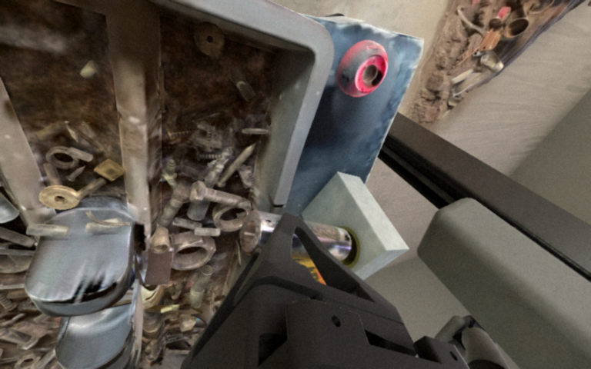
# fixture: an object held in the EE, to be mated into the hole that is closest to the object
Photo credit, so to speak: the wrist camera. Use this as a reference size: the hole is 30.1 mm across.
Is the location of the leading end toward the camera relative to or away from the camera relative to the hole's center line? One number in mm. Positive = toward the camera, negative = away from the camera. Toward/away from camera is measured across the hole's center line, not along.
+5

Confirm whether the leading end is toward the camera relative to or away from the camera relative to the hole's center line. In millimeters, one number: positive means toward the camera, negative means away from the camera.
+5

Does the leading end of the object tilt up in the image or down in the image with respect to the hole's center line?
down

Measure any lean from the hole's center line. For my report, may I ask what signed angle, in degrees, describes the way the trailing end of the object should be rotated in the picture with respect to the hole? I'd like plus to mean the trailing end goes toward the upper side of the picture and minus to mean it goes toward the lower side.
-6°

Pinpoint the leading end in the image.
(338, 244)

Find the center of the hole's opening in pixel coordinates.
(342, 247)

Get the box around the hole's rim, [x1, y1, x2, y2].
[330, 230, 356, 265]

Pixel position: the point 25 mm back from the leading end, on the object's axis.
(316, 241)

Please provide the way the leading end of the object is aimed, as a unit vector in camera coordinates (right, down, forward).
[0.78, 0.24, 0.58]

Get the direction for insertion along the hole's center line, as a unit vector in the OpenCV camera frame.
[0.79, 0.14, 0.59]

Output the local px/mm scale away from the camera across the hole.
0.9

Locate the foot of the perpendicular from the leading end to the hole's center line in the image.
(334, 247)

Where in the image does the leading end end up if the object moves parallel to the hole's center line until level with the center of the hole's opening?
(346, 244)
